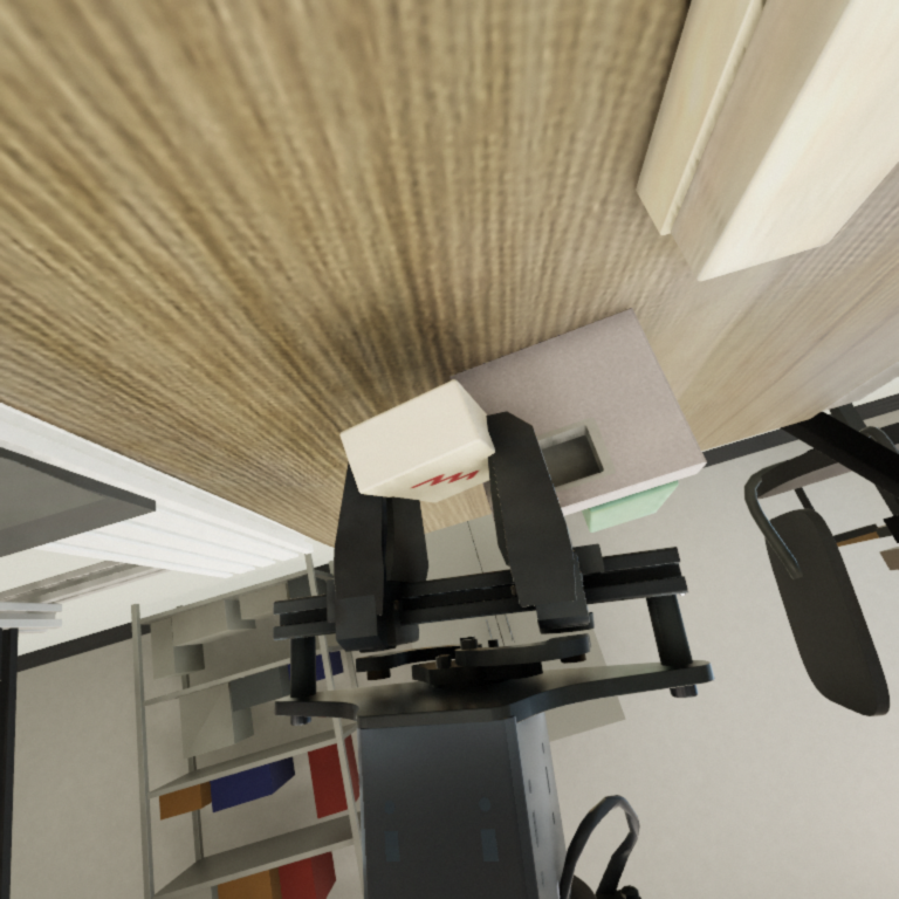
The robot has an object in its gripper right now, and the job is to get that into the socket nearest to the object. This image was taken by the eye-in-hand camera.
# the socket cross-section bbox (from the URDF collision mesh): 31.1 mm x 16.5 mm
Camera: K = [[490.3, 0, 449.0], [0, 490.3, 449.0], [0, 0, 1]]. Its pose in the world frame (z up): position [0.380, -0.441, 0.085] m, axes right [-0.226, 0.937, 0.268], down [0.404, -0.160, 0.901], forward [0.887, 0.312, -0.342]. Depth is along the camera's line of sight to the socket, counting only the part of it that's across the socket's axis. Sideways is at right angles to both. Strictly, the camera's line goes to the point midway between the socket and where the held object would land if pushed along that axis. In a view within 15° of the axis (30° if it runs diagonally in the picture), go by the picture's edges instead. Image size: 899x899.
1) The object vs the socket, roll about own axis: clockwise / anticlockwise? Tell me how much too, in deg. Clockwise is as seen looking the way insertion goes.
4° anticlockwise

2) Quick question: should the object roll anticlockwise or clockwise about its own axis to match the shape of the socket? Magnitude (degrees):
4° clockwise

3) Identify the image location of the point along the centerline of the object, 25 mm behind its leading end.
[448, 456]

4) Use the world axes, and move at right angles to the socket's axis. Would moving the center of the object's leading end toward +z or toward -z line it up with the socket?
+z

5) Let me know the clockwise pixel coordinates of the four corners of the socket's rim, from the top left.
[495, 455], [585, 424], [604, 471], [510, 502]

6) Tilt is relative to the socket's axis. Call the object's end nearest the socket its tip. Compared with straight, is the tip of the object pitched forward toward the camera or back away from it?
The tip is pitched back away from the camera.

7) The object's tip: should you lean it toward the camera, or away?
toward

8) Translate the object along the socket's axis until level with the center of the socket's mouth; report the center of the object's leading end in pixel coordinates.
[468, 467]

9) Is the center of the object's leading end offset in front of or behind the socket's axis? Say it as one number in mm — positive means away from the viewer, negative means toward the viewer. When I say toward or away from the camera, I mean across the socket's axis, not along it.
11.8

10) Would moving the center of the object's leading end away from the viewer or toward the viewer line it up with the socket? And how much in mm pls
11.8 mm toward

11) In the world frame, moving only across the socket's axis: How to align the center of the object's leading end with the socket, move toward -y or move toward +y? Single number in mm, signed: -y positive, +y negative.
-22.3

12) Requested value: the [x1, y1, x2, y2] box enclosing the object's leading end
[419, 427, 516, 503]

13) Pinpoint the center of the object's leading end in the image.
[466, 465]

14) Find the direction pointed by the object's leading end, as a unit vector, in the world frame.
[0.85, 0.50, -0.14]

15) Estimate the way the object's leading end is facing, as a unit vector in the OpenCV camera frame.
[0.24, 0.14, 0.96]

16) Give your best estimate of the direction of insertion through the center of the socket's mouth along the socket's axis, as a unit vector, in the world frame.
[0.88, 0.48, 0.00]

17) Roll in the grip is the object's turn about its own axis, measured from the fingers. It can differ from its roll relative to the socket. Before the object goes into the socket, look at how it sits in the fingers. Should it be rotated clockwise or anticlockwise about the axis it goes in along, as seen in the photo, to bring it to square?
It should be rotated clockwise.

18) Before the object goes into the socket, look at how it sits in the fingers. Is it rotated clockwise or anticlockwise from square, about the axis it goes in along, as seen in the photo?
It's rotated anticlockwise from square.

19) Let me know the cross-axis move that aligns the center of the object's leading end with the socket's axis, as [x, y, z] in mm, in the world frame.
[-12.1, 22.3, 7.5]

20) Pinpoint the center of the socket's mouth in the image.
[548, 463]
